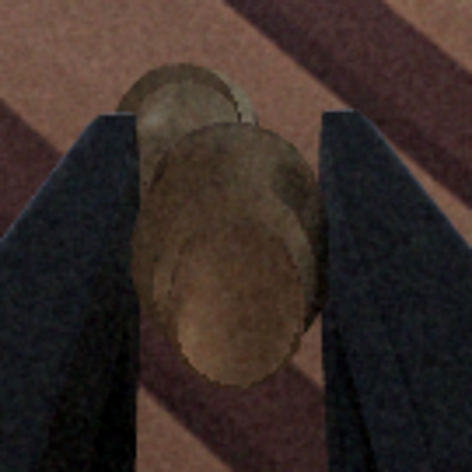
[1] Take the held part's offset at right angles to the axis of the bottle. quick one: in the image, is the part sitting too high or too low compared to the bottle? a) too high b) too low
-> b
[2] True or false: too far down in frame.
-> True
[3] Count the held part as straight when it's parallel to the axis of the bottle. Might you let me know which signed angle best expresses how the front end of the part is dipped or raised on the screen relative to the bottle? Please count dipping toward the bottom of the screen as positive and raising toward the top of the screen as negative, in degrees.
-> -16°
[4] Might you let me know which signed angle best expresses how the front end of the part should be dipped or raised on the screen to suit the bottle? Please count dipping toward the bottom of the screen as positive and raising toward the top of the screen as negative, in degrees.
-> +16°
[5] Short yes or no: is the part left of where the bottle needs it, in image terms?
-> No
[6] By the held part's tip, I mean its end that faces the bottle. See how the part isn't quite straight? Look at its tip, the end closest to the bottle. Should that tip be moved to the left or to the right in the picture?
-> Right
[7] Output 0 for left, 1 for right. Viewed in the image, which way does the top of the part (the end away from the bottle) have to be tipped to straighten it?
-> 0
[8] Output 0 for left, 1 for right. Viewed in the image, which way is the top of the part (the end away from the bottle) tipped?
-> 1
